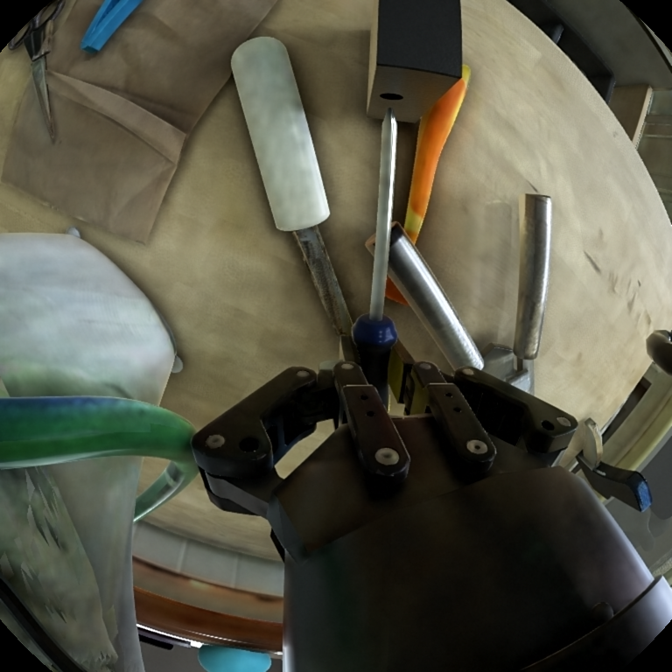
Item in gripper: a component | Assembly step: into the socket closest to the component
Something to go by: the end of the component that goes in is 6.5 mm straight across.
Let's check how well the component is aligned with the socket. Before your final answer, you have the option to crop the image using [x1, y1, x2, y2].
[330, 80, 430, 180]
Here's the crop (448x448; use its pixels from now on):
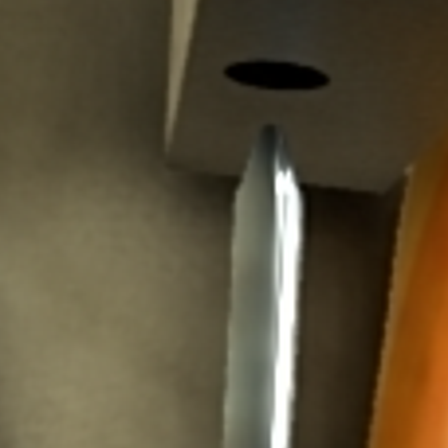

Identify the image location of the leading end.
(272, 126)

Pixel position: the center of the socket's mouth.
(276, 76)

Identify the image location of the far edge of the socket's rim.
(275, 90)

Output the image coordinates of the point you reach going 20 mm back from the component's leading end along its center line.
(264, 315)

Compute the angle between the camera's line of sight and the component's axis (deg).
75

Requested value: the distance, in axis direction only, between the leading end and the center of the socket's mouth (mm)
3

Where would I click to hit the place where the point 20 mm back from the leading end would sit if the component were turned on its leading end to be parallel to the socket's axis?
(260, 315)

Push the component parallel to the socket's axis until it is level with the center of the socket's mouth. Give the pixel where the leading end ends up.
(273, 103)

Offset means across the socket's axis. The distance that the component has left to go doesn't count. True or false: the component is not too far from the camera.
False

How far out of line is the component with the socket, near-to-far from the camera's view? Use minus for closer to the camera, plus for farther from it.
+10 mm

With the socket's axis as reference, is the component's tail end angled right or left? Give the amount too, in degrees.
1° right
